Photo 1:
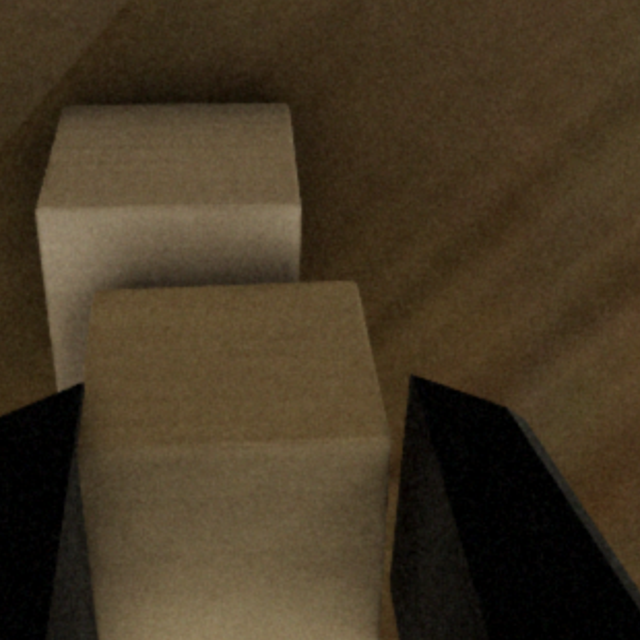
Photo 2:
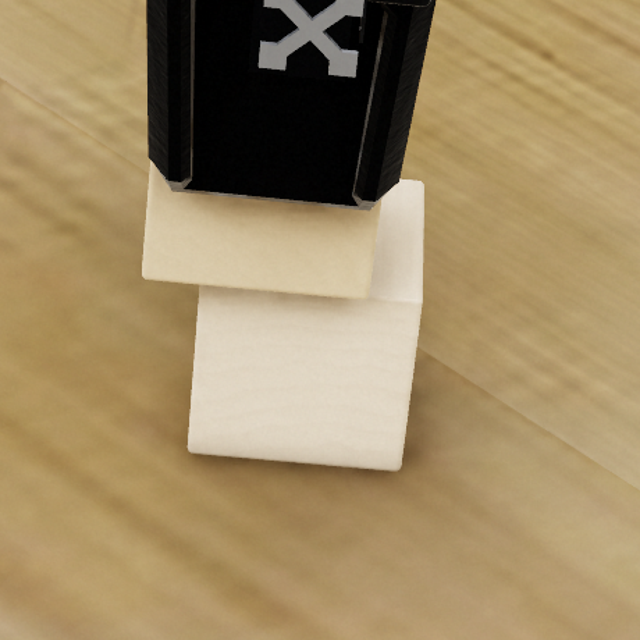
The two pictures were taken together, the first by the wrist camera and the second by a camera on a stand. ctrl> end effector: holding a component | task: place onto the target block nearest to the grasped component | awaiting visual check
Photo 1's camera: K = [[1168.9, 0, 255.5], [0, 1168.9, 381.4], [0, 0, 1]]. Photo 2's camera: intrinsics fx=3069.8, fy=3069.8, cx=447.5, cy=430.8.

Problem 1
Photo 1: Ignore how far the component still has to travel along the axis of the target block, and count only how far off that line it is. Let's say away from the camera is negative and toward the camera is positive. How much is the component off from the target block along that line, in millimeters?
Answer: -7.0 mm

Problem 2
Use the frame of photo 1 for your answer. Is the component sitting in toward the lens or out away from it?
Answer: out

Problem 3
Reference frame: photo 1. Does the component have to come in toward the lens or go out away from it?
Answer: in

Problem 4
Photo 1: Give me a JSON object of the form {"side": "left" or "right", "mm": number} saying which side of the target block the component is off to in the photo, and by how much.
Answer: {"side": "right", "mm": 6.4}
